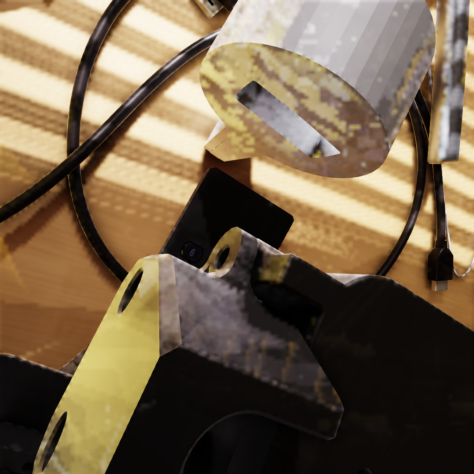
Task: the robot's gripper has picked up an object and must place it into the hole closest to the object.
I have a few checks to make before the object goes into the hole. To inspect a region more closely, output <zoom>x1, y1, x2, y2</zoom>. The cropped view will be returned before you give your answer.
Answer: <zoom>170, 20, 410, 260</zoom>
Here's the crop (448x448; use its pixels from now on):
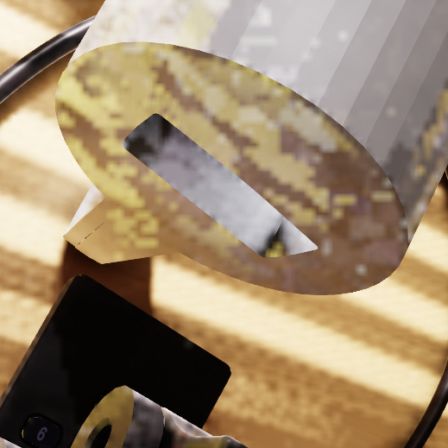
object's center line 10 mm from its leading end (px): (129, 358)
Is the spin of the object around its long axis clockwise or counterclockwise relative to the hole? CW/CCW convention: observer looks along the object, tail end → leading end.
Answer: counterclockwise
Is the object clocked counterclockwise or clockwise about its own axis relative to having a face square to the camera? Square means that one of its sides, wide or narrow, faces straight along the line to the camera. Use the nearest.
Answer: clockwise
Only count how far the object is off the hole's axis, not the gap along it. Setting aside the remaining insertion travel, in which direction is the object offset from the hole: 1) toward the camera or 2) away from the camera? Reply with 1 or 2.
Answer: 2
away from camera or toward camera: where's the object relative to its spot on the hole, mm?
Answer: away from camera, 17.2 mm
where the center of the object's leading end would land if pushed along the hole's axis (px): (201, 223)
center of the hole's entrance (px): (219, 194)
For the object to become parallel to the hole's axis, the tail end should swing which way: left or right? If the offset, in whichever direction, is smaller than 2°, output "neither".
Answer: neither
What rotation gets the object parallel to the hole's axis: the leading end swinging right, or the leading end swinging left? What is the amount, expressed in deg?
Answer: 1° left
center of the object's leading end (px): (149, 322)
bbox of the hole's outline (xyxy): [115, 110, 322, 260]
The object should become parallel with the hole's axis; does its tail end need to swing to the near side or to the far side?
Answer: near side
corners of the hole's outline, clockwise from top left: (115, 141), (158, 110), (322, 248), (266, 260)
